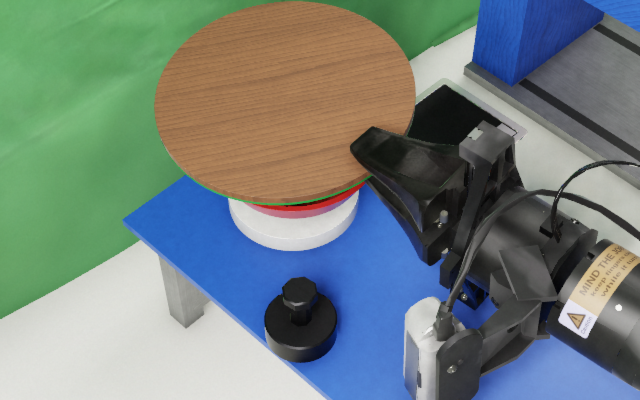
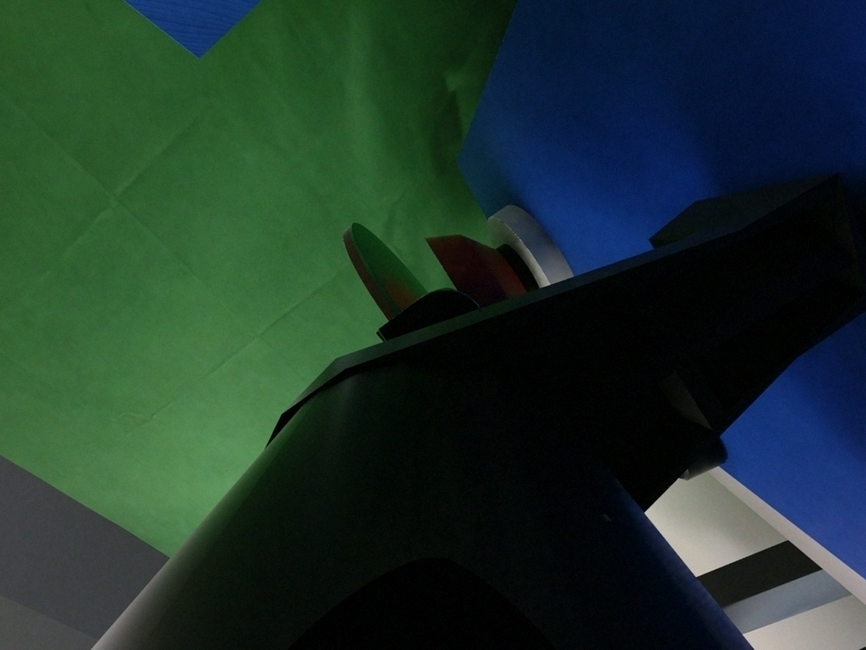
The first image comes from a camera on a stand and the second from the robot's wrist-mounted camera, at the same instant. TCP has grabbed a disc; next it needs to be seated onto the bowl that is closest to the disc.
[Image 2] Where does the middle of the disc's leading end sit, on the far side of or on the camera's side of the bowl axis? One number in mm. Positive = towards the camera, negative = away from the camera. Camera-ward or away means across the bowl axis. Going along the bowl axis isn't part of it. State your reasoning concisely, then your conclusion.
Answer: Image 2: leading end at (432, 314), bowl at (468, 308)
Image 1: leading end at (285, 100), bowl at (294, 144)
Let g be the gap along the axis, d the offset away from image 2's camera, and s the offset downward in image 2
s ≈ -9.9 mm
In image 2 it looks 23.9 mm out along the axis: 1.0 g = 23.9
In image 1 it looks -4.4 mm across the axis (right is positive): -0.85 d - 0.53 s = -4.4
Solving: g = 23.9 mm, d = 11.3 mm
Answer: -11.3

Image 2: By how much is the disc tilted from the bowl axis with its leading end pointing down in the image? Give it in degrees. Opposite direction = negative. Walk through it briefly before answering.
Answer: Leading end at (432, 314)
10 mm back along its center line: (421, 322)
If it were straight, that would be at (420, 321)
The difference has a component of 1.3 px down in the image
At about 1.39 px/mm, that's 1.3 / 1.39 = 0.9 mm
Its tail end leans asin(0.9 / 10) = 5° that way, so its leading end points up in the image
Answer: -5
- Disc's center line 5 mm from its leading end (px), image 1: (284, 94)
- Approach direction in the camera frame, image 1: [0.00, 0.65, 0.76]
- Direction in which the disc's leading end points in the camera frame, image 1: [0.06, 0.59, 0.81]
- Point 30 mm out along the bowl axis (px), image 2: (430, 331)
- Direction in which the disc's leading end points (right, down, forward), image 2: [0.78, -0.60, -0.15]
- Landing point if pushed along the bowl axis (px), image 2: (460, 295)
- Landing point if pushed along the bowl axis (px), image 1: (286, 128)

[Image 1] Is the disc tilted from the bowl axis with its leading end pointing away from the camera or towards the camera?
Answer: Away

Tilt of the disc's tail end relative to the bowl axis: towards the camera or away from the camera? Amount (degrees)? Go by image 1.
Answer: 4 degrees towards
